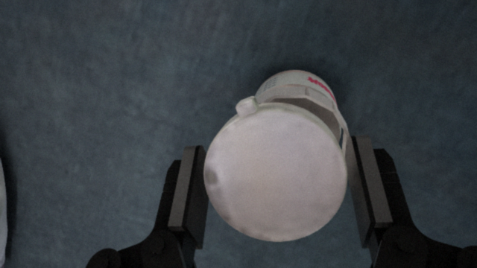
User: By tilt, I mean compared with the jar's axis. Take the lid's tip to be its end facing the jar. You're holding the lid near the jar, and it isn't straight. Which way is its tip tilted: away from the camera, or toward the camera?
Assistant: away
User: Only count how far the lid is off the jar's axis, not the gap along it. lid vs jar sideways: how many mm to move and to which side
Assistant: 6 mm, right
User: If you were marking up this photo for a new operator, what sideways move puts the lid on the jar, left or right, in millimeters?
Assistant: Right, 6 mm
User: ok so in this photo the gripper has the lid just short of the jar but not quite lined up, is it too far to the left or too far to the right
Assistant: too far to the left
